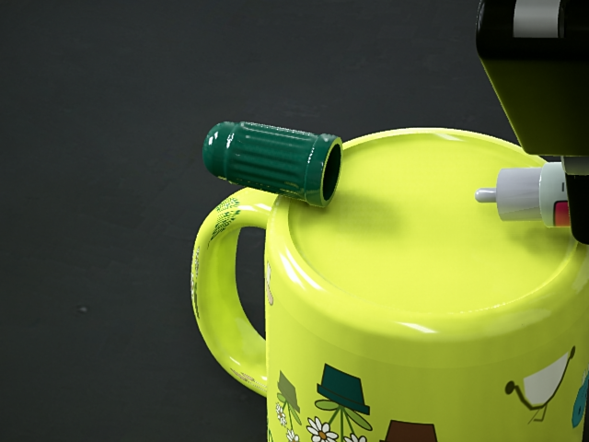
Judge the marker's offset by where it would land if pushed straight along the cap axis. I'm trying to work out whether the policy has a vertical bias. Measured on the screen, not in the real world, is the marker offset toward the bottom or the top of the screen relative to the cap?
Top

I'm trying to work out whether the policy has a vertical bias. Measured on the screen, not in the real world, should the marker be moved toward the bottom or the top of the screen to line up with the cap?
Bottom

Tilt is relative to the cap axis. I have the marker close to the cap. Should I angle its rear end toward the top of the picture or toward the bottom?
Bottom

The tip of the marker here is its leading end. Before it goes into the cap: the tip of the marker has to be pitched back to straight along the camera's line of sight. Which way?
Toward the lens

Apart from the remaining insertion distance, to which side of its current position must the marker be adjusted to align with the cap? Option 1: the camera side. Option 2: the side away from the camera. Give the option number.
1

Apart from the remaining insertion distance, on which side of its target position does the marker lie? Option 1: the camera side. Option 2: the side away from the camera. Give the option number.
2

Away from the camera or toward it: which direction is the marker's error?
Away from the camera.
